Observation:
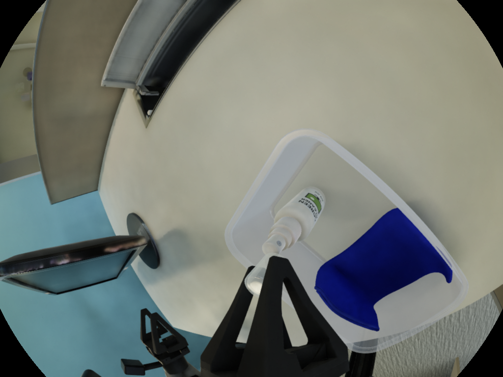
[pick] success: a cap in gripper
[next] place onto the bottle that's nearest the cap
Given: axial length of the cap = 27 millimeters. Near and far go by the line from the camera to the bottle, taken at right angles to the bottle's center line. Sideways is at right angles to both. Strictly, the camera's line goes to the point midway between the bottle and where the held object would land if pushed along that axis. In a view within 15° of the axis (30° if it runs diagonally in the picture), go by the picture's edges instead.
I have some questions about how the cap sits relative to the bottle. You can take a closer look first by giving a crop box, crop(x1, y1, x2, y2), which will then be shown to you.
crop(220, 230, 320, 330)
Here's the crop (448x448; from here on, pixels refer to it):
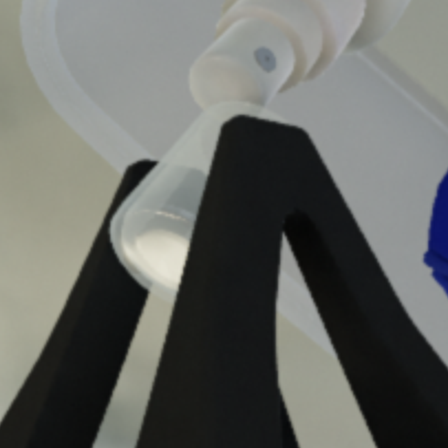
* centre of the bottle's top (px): [223, 91]
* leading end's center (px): [254, 153]
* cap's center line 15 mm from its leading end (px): [210, 211]
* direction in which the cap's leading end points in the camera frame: [0.53, -0.30, 0.79]
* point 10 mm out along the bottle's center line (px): [194, 124]
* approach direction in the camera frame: [0.51, -0.24, 0.82]
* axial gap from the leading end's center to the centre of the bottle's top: 2 mm
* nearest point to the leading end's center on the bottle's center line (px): [217, 99]
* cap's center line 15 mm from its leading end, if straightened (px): [212, 207]
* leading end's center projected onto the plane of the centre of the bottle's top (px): [260, 144]
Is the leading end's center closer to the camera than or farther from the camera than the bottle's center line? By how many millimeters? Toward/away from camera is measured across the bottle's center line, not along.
4 mm farther
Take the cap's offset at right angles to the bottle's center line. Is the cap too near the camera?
No
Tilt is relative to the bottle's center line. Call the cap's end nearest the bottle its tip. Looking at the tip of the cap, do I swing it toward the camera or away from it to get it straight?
Away
